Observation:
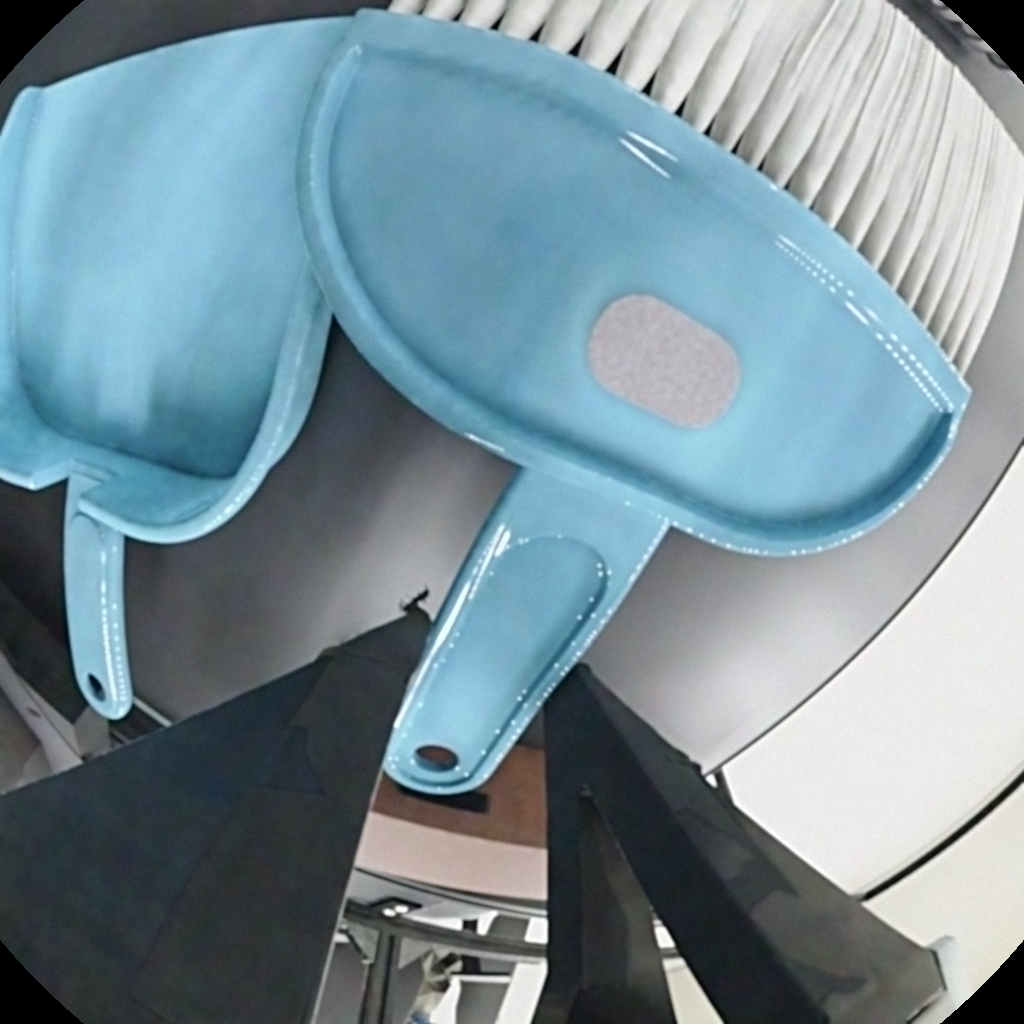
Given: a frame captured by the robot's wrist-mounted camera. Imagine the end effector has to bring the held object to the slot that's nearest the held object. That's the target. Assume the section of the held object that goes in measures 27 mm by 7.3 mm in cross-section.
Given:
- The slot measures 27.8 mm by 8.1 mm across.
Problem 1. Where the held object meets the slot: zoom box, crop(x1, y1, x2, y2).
crop(180, 410, 770, 1000)
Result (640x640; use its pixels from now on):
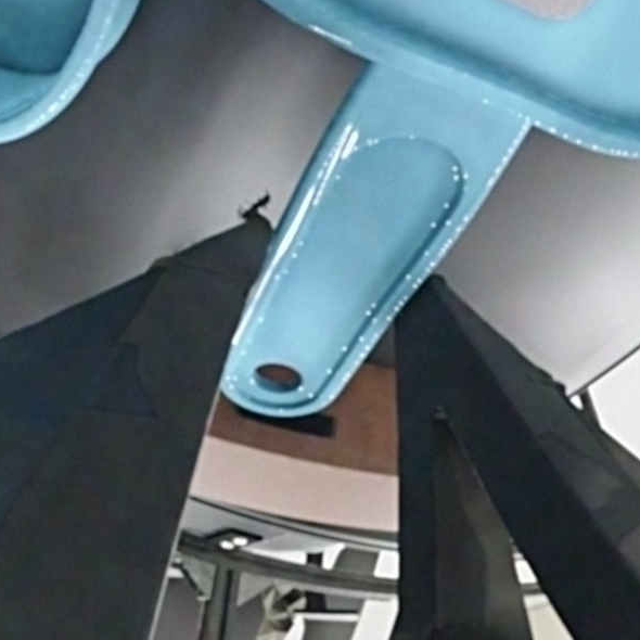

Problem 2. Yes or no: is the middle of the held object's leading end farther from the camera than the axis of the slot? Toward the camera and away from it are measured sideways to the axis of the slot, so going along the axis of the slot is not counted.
no

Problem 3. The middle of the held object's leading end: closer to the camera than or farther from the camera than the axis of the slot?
closer

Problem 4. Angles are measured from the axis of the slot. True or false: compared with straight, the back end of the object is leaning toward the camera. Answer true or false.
false

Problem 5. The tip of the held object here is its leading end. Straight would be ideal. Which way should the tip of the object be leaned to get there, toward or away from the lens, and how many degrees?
Away from the lens, 3°

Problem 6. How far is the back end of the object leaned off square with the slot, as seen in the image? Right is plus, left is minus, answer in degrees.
3°

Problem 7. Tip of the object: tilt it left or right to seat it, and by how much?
Right by 3°
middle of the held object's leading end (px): (257, 401)
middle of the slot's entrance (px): (286, 417)
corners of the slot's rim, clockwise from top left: (241, 393), (333, 416), (331, 439), (236, 416)
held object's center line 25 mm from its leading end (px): (296, 343)
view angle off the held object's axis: 35°
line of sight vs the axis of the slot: 32°
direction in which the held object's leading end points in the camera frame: [-0.44, 0.83, 0.35]
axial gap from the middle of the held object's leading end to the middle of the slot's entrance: 24.3 mm
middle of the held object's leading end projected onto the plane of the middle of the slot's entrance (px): (236, 440)
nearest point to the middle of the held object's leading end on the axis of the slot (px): (313, 376)
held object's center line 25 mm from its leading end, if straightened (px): (287, 344)
